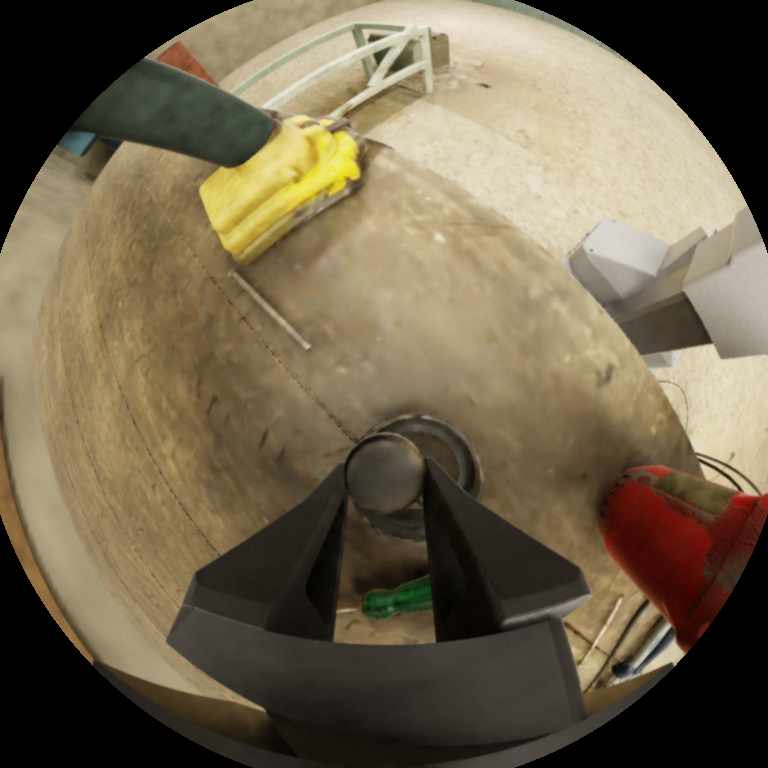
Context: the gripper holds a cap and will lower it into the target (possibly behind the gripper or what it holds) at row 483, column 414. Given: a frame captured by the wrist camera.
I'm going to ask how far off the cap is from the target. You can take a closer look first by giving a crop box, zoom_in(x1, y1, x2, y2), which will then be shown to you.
zoom_in(200, 320, 530, 650)
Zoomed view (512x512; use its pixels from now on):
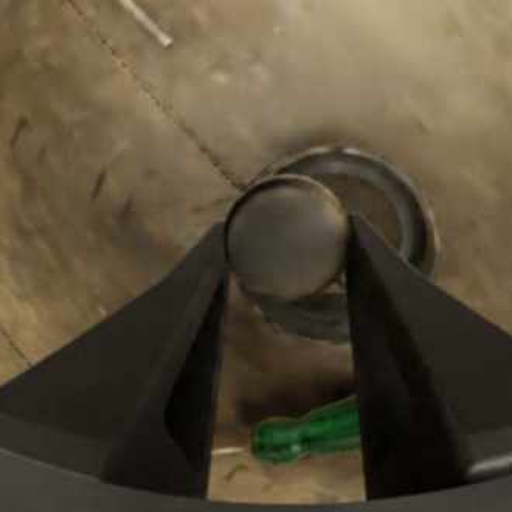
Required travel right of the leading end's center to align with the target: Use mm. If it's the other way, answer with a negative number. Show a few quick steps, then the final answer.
Leading end at (287, 232), target at (332, 253)
Gap along the axis ≈ 10.1 mm
Pushed straight in, it lands at (293, 222)
Its miss has a component of 47.6 px left
Scale that way ≈ 3.48 px/mm
Offset = 47.6 / 3.48 = 13.7 mm
=> +13.7
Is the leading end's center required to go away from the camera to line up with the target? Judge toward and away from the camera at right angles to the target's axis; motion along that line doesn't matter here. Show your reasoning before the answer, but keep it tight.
Leading end at (287, 232), target at (332, 253)
Gap along the axis ≈ 10.1 mm
Pushed straight in, it lands at (293, 222)
Its miss has a component of 15.1 px toward the camera
Scale that way ≈ 3.28 px/mm
Offset = 15.1 / 3.28 = 4.6 mm
=> yes
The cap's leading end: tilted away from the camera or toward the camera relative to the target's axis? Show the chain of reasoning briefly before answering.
If it were straight, the cap would be seen about 19° from end-on
It's seen about 15° from end-on
Its back end leans 19 - 15 = 4° toward the camera, so its leading end points away from the camera
=> away
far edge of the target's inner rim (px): (298, 334)
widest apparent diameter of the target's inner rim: 202 px
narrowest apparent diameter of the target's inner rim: 187 px
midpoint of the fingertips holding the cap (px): (287, 235)
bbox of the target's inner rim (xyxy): [233, 152, 434, 339]
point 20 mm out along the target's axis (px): (326, 279)
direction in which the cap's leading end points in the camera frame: [0.01, 0.04, 1.00]
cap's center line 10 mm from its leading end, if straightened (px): (280, 244)
